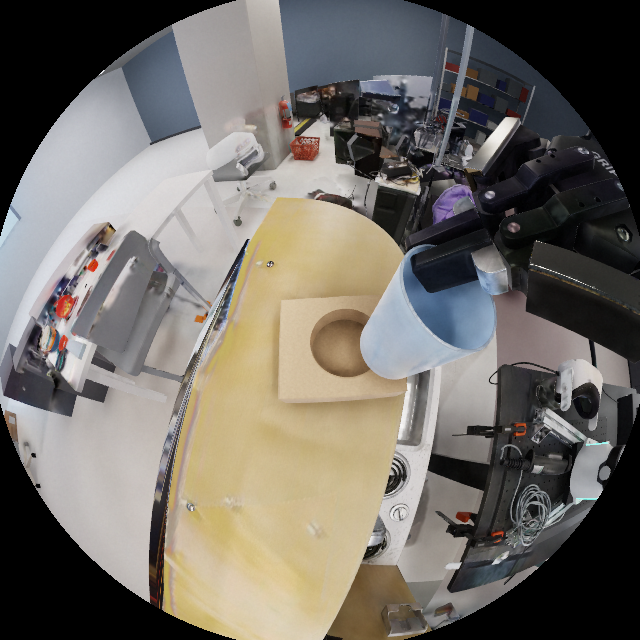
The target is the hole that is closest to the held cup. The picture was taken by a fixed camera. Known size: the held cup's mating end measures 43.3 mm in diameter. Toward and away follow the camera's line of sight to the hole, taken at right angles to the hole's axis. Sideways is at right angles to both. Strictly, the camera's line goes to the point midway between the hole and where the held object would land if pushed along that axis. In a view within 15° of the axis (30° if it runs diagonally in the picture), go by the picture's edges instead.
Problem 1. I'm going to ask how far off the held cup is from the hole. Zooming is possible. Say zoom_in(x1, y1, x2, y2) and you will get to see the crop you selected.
zoom_in(250, 240, 510, 500)
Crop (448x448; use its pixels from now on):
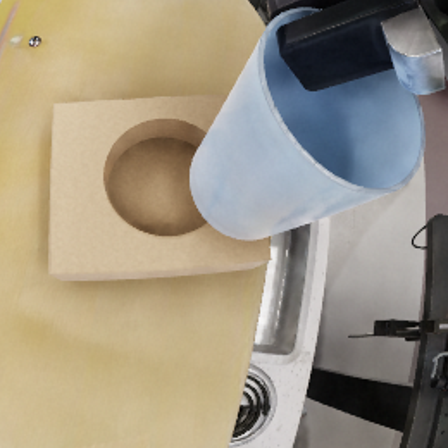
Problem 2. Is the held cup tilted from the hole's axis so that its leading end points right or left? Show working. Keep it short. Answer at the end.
Leading end at (243, 183)
50 mm back along its center line: (319, 120)
If it were straight, that would be at (289, 116)
The difference has a component of 30.4 px right
At about 3.85 px/mm, that's 30.4 / 3.85 = 7.9 mm
Its tail end leans asin(7.9 / 50) = 9° that way, so its leading end points left
Final answer: left
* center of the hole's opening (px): (166, 174)
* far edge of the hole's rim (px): (190, 123)
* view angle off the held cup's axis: 31°
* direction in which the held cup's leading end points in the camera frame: [-0.12, 0.42, 0.90]
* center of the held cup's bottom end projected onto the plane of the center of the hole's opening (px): (240, 187)
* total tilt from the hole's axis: 10°
